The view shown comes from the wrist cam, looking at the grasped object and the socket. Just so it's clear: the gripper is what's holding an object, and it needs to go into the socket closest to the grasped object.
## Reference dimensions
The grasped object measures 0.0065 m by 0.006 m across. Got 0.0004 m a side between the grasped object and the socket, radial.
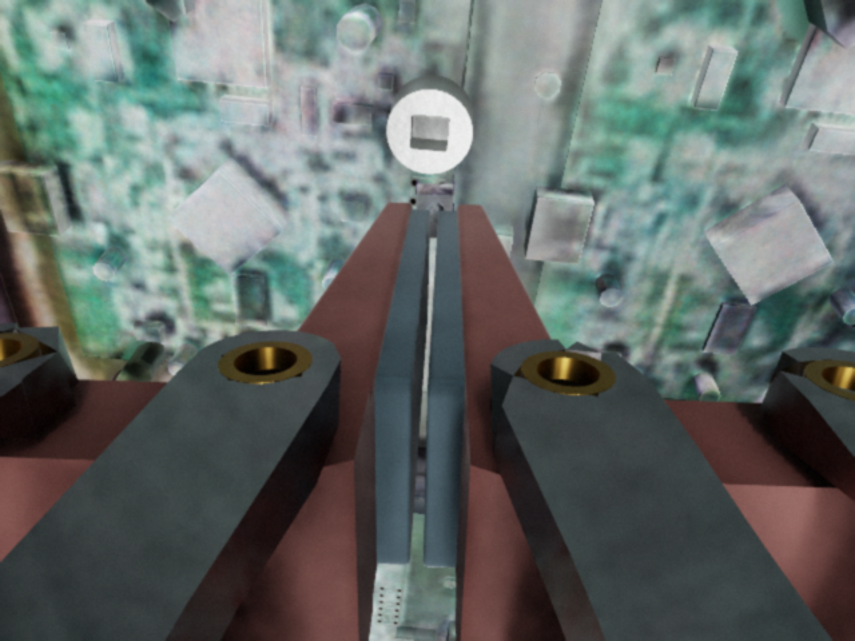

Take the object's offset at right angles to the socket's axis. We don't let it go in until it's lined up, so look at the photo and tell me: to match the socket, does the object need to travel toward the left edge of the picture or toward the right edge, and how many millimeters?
Toward the left edge, 3 mm

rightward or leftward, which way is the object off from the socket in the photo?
rightward

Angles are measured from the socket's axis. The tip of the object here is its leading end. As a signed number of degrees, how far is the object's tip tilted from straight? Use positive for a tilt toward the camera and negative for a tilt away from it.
+9°

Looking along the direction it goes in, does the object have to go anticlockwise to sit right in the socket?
No

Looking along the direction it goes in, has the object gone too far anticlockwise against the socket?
Yes

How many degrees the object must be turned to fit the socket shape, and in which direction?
4° clockwise

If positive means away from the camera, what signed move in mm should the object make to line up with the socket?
-3 mm
